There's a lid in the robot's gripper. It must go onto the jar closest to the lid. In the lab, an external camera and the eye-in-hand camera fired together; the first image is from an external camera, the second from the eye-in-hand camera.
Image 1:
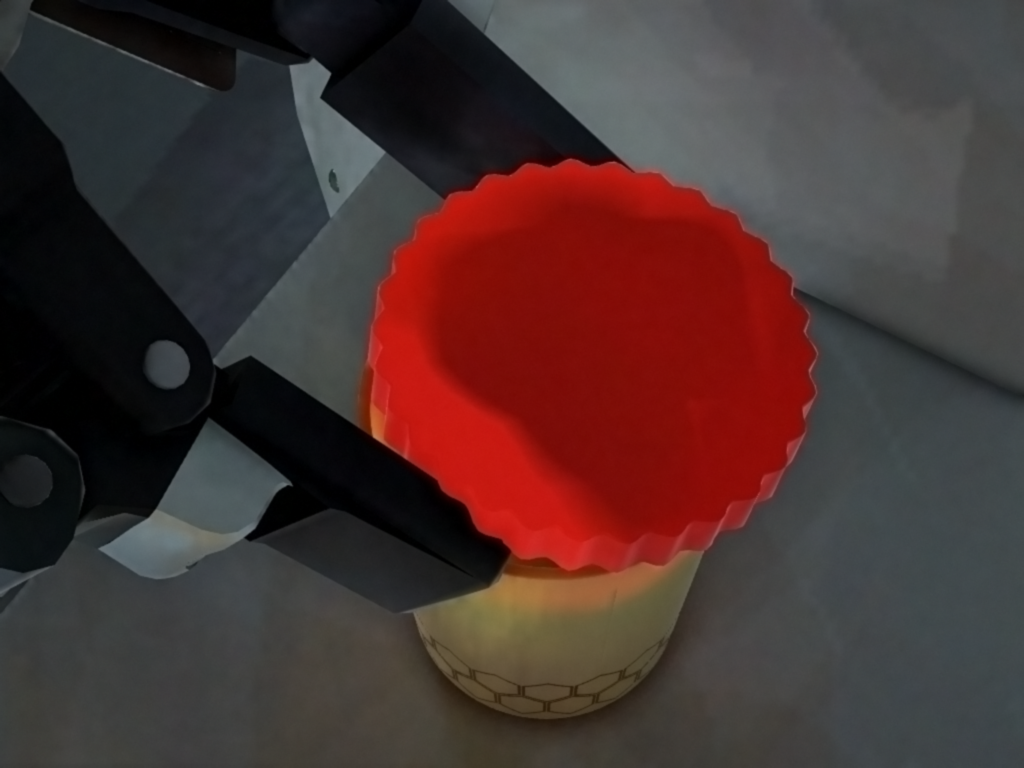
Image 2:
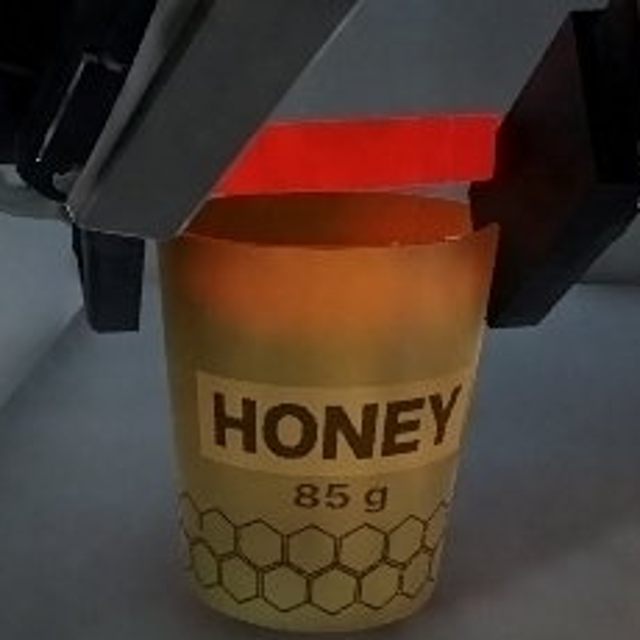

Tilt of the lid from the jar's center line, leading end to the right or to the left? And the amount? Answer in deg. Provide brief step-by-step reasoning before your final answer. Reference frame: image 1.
Leading end at [587, 373]
10 mm back along its center line: [600, 327]
If it were straight, that would be at [590, 325]
The difference has a component of 10.2 px to the right
At about 9.11 px/mm, that's 10.2 / 9.11 = 1.1 mm
Its back end leans asin(1.1 / 10) = 6° that way, so its leading end points to the left
So: Left, 6°
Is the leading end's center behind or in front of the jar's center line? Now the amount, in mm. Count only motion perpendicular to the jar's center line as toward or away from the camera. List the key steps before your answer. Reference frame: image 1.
Image 1: leading end at [587, 373], jar at [552, 402]
Image 2: leading end at [299, 185], jar at [325, 215]
Let g be the gap along the axis, d the offset away from image 1's camera, and s the offset to the right in image 1
s ≈ 3.9 mm
In image 1 it looks 3.5 mm out along the axis: 0.52 g + 0.85 d - 0.02 s = 3.5
In image 2 it looks 3.9 mm out along the axis: 0.99 g - 0.08 d + 0.15 s = 3.9
Solving: g = 3.5 mm, d = 2.1 mm
So: Behind, 2.1 mm
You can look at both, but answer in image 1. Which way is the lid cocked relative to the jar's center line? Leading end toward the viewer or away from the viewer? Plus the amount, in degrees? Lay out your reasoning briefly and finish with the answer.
If it were straight, the lid would be seen about 32° from end-on
It's seen about 32° from end-on
Its back end leans 32 - 32 = 0°
So: 0°
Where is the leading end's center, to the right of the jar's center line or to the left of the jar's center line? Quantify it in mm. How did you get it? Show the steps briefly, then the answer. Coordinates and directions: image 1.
Leading end at [587, 373], jar at [552, 402]
Gap along the axis ≈ 3.5 mm
Pushed straight on, it lands at [586, 389]
Its miss has a component of 33.8 px to the right
Scale that way ≈ 8.63 px/mm
Offset = 33.8 / 8.63 = 3.9 mm
So: Right, 3.9 mm
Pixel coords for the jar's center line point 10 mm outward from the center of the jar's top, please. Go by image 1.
[553, 355]
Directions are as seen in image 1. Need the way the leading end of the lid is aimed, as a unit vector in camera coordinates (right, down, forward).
[-0.11, 0.50, 0.86]
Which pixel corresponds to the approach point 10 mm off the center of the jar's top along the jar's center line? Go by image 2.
[329, 136]
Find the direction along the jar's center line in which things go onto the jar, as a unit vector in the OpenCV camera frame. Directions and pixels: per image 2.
[0.03, 0.92, 0.40]
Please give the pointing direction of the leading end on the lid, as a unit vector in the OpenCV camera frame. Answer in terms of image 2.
[0.04, 0.96, 0.29]
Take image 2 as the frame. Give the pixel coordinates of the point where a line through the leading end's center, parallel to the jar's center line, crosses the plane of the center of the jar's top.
[298, 211]
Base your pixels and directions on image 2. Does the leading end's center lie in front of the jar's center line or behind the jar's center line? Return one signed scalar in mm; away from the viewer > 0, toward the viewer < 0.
2.6
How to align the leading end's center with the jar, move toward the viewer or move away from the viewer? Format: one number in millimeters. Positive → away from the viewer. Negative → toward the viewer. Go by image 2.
-2.6
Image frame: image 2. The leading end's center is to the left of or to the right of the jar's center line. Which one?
Left
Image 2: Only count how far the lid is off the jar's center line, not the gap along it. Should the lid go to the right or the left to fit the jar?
It should go to the right.
